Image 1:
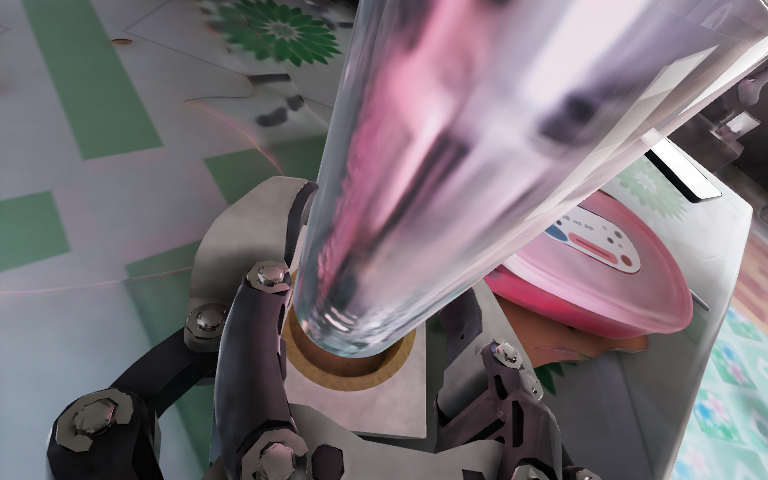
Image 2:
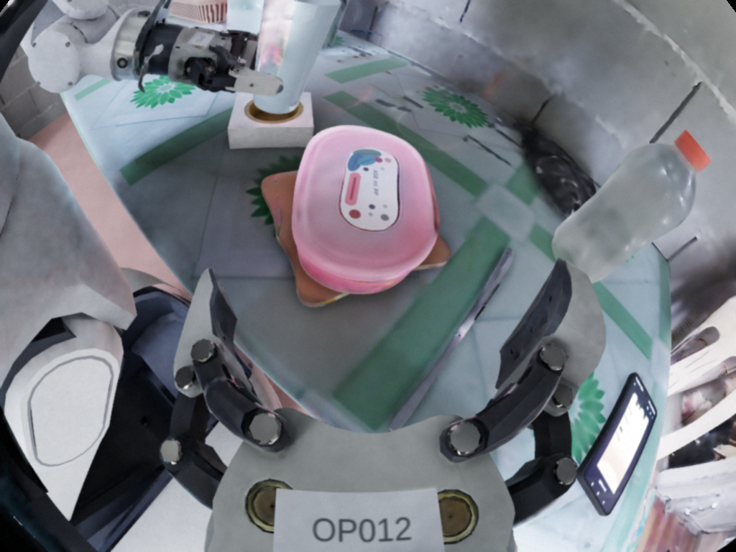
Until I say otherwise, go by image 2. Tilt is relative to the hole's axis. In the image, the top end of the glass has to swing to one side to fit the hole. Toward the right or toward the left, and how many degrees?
Toward the left, 8°
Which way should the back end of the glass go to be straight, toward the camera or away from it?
Away from the camera, by 5°.
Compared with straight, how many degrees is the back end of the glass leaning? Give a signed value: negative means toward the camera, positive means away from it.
-5°
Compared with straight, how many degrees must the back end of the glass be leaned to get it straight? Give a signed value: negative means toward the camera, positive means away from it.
+5°
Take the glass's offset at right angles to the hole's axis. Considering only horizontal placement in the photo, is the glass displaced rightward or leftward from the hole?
It's displaced rightward.
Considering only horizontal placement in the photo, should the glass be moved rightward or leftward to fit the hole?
It should be moved leftward.
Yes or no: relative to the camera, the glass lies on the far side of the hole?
Yes
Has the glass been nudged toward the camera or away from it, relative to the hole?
Away from it
